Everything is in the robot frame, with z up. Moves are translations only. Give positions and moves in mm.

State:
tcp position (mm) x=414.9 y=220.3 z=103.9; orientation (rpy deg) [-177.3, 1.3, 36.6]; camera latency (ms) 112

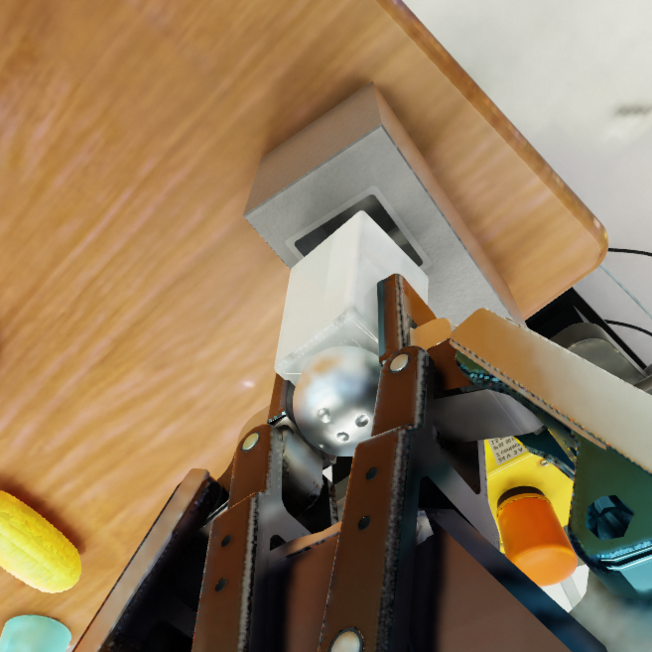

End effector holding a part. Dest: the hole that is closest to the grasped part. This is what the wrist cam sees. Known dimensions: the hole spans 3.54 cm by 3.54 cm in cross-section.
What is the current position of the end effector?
x=414.9 y=220.3 z=103.9

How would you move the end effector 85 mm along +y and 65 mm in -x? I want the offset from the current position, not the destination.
x=-65.0 y=85.0 z=0.0

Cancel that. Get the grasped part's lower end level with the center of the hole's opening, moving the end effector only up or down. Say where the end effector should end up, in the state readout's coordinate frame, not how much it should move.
x=414.9 y=220.3 z=89.2
